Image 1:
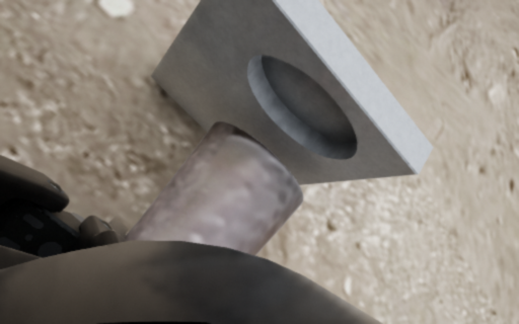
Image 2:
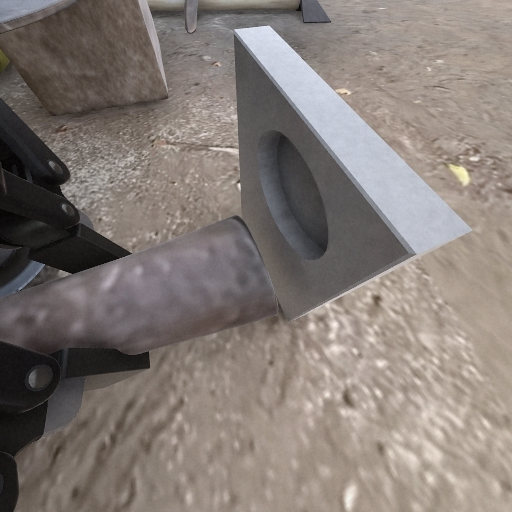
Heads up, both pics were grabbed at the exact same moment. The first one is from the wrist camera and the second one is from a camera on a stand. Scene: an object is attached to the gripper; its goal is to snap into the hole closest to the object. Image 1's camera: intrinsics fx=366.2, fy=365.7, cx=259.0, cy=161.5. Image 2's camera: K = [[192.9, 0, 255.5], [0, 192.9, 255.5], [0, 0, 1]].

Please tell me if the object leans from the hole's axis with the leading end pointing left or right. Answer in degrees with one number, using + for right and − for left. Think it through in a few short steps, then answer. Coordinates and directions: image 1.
Leading end at (258, 163)
30 mm back along its center line: (219, 211)
If it were straight, that would be at (219, 211)
The difference has a component of 0.8 px left
At about 2.24 px/mm, that's 0.8 / 2.24 = 0.4 mm
Its back end leans asin(0.4 / 30) = 1° that way, so its leading end points right
=> +1

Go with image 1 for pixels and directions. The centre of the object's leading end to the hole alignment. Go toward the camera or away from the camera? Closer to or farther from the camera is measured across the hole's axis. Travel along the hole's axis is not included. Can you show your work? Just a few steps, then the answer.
Image 1: leading end at (258, 163), hole at (299, 111)
Image 2: leading end at (255, 262), hole at (284, 196)
Let g be the gap along the axis, d the offset away from image 1's camera, and s the offset to the right in image 1
s ≈ -0.1 mm
In image 1 it looks 31.3 mm out along the axis: 0.84 g + 0.55 d = 31.3
In image 2 it looks 27.2 mm across the axis (down is positive): 0.81 d + 0.59 s = 27.2
Solving: g = 15.2 mm, d = 33.7 mm
=> toward

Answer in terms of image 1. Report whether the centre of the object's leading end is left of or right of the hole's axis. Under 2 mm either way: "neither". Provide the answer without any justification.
neither
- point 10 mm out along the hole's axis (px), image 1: (286, 128)
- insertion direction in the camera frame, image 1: [0.57, -0.72, 0.39]
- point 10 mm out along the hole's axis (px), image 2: (261, 203)
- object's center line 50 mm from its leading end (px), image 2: (157, 297)
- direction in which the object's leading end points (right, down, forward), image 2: [0.93, -0.33, 0.18]
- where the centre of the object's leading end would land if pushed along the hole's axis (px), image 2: (282, 252)
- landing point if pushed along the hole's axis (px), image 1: (276, 141)
